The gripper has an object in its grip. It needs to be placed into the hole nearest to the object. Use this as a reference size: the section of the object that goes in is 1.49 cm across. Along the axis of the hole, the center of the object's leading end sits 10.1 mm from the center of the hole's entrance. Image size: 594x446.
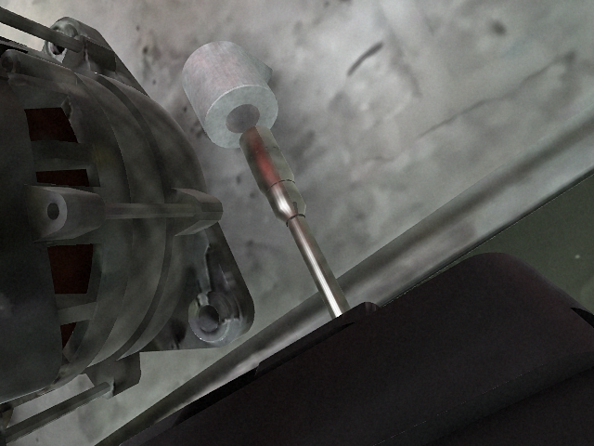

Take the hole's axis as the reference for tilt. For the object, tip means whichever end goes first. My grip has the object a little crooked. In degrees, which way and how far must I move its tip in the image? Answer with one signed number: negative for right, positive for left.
3°

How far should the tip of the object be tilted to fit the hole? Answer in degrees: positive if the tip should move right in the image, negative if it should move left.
-3°

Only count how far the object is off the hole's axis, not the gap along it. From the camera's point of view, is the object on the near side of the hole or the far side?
The far side.

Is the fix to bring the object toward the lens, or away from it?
Toward the lens, 2 mm.

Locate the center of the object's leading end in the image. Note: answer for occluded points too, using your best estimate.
[254, 137]

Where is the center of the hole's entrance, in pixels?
[242, 119]

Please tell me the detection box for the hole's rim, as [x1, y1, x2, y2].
[225, 104, 259, 133]

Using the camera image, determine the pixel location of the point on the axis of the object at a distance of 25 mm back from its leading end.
[275, 180]

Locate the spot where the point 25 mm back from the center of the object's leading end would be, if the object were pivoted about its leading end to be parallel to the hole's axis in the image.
[278, 179]

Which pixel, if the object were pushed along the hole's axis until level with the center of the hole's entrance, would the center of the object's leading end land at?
[245, 122]

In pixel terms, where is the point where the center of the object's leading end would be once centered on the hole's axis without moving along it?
[251, 134]
